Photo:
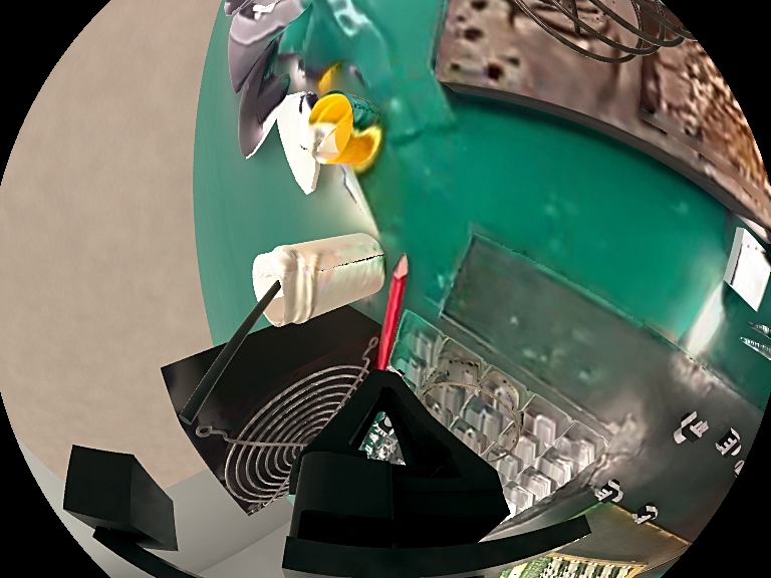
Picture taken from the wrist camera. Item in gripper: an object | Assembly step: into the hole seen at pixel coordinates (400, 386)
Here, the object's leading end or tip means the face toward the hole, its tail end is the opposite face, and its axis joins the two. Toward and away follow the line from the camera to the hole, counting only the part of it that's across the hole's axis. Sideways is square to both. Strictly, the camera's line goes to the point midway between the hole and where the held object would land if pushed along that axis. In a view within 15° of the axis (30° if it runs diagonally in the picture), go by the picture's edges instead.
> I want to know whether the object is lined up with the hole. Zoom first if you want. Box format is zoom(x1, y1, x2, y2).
zoom(350, 320, 460, 430)
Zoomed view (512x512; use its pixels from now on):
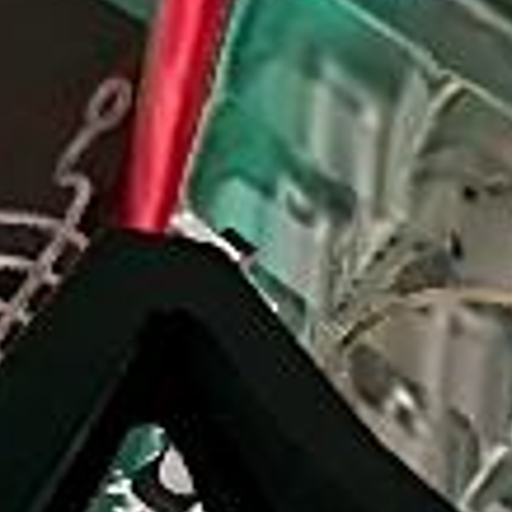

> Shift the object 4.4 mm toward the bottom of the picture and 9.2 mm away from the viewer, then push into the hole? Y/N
No. Tilt the object's tail end 3° toward the bottom of the picture and 7° away from the viewer, pivoting on its leading end. Then make that move, and guide it straight in.

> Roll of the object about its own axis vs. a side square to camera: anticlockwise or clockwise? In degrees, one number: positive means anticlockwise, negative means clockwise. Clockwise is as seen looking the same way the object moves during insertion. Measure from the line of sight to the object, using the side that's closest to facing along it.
23
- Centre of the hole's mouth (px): (234, 308)
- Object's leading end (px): (230, 266)
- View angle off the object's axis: 44°
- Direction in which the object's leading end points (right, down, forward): [0.62, -0.13, 0.77]
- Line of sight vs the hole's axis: 52°
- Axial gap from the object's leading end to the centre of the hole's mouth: 3.8 mm
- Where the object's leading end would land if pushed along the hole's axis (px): (249, 251)
